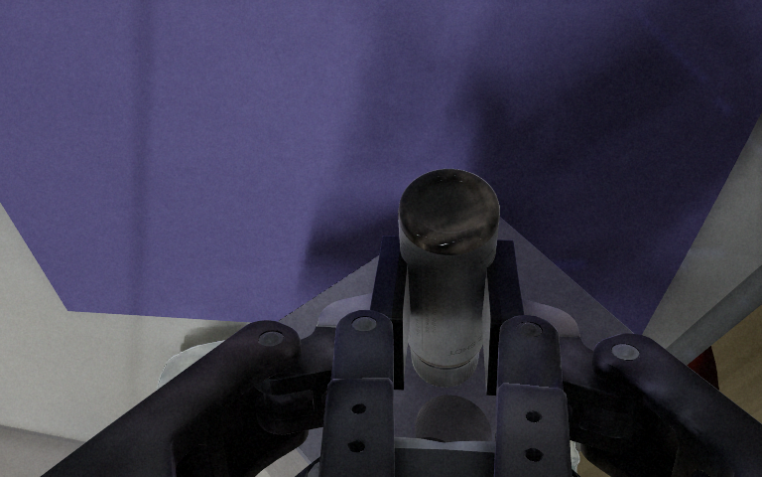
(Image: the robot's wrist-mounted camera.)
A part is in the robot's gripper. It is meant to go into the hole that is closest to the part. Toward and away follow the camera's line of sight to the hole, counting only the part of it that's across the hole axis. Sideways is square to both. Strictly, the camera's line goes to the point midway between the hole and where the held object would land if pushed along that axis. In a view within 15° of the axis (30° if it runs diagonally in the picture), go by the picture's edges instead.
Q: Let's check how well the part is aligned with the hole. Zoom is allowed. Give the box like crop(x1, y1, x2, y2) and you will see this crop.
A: crop(270, 127, 620, 477)
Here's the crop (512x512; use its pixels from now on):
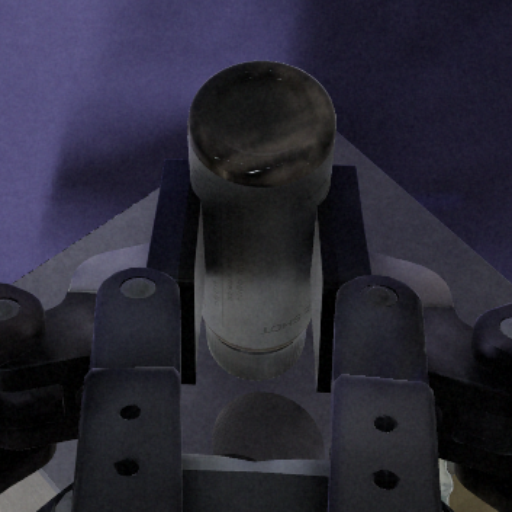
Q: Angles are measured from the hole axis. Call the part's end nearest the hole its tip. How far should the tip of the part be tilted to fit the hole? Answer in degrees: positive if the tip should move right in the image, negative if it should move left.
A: -10°
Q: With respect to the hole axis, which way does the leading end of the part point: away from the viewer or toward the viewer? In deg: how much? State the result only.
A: Away, 8°
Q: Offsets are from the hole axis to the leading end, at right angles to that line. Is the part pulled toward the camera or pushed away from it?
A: pushed
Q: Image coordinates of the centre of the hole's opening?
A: (268, 444)
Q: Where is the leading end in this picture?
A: (255, 337)
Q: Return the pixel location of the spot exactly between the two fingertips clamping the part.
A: (258, 210)
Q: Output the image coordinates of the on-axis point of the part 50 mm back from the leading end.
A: (258, 208)
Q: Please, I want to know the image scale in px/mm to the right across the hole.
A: 4.4
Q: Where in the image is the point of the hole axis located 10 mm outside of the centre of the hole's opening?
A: (278, 426)
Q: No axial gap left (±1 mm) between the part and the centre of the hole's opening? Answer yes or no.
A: No
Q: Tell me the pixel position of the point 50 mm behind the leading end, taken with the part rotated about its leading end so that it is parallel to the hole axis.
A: (316, 201)
